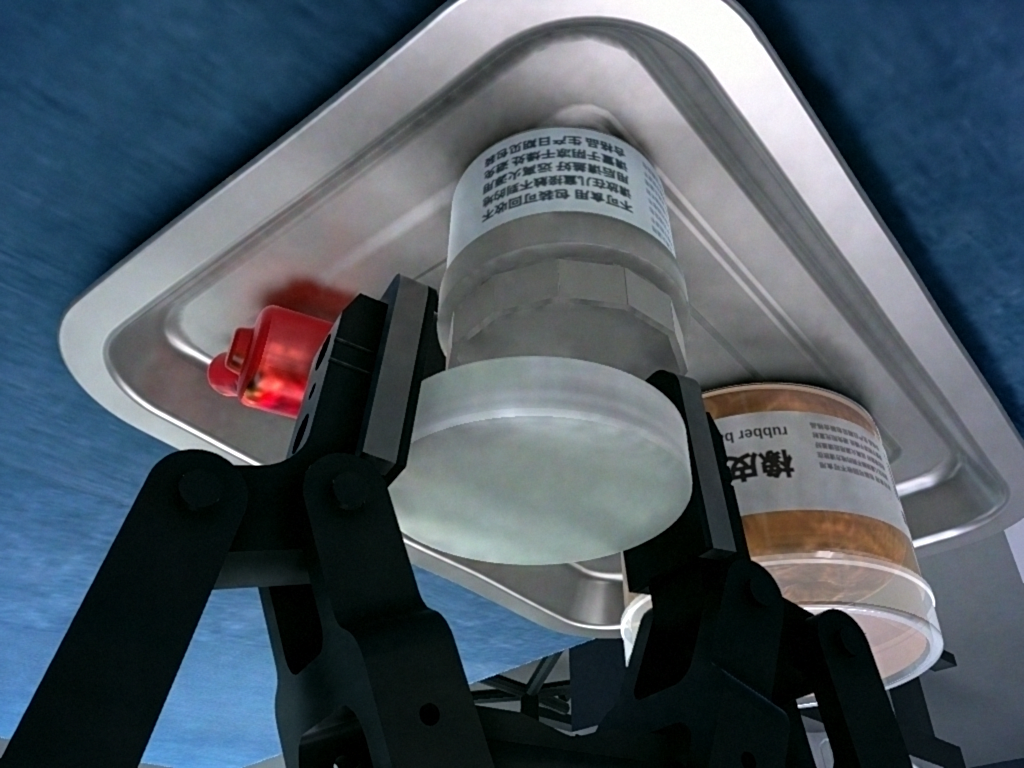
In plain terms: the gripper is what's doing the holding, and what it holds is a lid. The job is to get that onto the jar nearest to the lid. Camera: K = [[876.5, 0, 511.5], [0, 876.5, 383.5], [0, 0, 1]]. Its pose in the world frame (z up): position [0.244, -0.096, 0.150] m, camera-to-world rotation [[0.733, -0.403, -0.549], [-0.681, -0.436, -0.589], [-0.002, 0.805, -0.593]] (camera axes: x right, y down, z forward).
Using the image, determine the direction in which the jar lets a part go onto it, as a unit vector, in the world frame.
[0.00, 0.00, -1.00]
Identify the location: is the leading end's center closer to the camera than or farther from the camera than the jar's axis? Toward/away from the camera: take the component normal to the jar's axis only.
closer
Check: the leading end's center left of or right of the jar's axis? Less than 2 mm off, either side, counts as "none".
left
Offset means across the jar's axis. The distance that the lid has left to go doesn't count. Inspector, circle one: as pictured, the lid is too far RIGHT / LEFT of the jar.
Left
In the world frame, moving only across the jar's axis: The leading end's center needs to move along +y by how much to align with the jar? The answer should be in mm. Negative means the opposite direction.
-9
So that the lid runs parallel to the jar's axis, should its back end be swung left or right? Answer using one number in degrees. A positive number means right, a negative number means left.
0
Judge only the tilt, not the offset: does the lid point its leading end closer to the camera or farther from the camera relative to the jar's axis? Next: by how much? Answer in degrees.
1 degree closer
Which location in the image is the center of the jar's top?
(565, 377)
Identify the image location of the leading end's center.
(531, 446)
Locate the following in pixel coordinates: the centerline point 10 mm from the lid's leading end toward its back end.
(532, 497)
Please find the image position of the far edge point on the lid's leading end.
(536, 514)
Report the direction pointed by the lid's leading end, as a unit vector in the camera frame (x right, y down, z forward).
[0.01, -0.82, 0.58]
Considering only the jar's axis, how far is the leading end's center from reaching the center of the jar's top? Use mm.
19 mm
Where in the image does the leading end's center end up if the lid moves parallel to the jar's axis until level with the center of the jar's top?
(530, 357)
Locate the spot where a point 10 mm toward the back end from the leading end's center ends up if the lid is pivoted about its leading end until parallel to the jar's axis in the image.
(532, 497)
